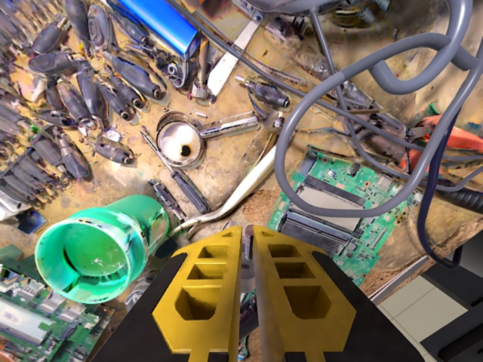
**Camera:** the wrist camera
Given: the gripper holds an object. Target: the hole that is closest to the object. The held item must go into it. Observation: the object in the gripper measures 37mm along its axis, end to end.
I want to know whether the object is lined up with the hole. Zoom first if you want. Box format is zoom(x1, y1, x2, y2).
zoom(190, 220, 290, 320)
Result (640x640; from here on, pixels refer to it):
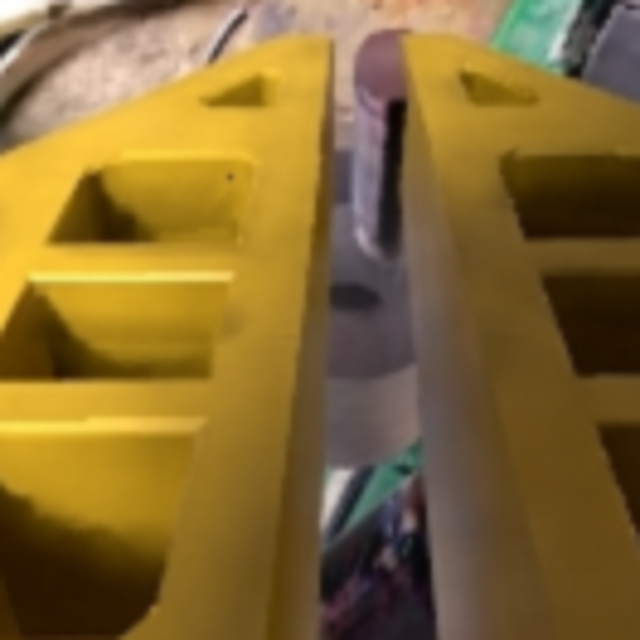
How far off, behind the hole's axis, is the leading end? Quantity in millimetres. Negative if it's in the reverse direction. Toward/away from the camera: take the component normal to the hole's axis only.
-2.5
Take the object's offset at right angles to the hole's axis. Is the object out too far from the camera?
No
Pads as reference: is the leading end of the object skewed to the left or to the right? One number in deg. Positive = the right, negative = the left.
0.0
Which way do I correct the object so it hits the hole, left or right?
left
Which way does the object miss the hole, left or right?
right
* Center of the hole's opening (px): [352, 255]
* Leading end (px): [384, 255]
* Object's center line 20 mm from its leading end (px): [389, 162]
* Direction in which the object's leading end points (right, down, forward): [0.01, 0.74, 0.67]
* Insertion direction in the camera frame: [-0.01, 0.74, 0.67]
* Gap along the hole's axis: 6.8 mm
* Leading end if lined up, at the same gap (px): [354, 227]
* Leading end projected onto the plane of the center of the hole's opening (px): [381, 282]
